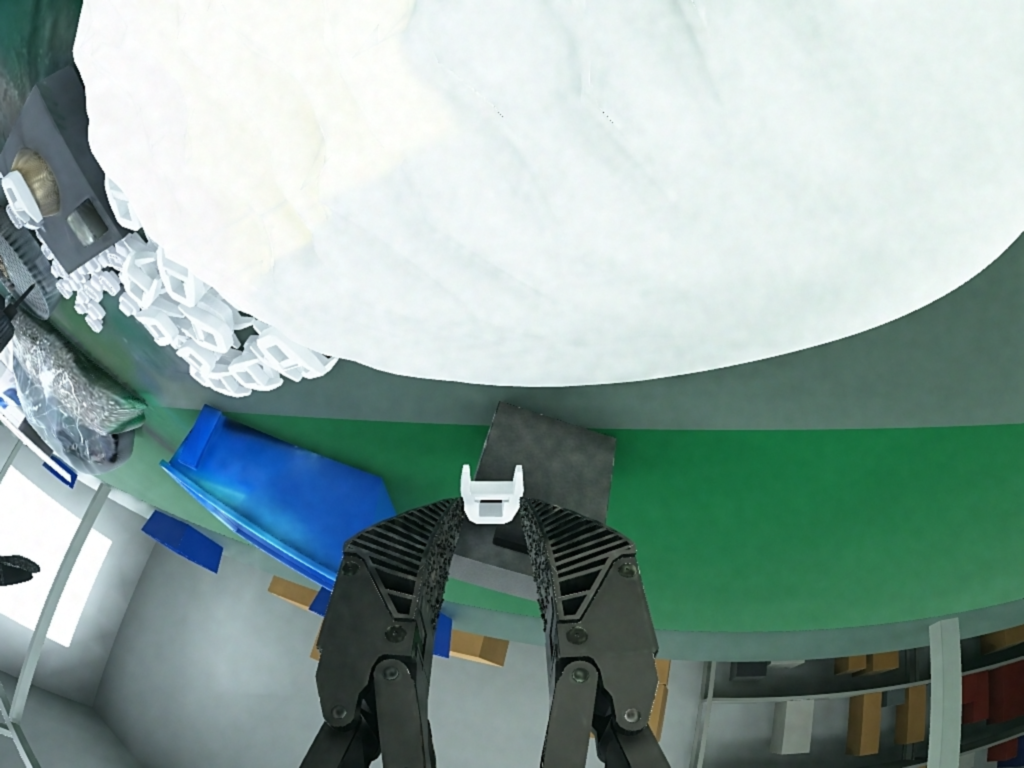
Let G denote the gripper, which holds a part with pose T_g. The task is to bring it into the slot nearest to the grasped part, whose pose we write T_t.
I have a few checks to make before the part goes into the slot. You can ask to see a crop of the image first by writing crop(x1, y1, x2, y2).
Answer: crop(350, 370, 590, 610)
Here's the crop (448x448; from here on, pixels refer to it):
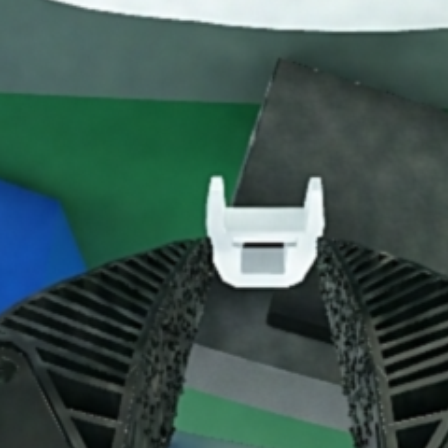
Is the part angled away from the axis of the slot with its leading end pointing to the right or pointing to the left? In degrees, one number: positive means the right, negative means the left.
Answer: 8
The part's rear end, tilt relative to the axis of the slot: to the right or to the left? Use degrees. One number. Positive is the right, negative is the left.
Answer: -8
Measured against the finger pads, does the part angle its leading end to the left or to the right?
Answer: left
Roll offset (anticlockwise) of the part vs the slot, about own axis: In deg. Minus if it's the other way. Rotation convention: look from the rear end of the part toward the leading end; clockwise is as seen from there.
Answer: 15
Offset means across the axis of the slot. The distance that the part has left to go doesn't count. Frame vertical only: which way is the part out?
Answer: Toward the top
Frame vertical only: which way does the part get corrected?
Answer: Toward the bottom
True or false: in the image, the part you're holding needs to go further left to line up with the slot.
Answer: False
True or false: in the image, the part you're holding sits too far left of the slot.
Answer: True
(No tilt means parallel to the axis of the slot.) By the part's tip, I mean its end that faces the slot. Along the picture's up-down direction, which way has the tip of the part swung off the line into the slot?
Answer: Downward
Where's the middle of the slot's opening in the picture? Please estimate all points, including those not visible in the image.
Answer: [325, 321]
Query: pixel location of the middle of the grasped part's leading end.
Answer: [261, 275]
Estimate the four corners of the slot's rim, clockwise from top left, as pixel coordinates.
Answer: [275, 284], [384, 316], [376, 356], [264, 325]
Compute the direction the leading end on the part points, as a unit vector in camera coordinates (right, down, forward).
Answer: [-0.07, 0.76, 0.64]
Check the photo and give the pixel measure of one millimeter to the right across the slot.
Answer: 4.5
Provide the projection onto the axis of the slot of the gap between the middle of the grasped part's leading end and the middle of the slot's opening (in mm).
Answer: 1.8
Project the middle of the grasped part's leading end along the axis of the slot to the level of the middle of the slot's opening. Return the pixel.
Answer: [260, 278]
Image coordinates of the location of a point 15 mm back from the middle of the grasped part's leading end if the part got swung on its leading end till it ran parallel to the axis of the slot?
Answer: [274, 251]
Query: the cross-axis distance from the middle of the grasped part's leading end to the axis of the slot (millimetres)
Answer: 17.1
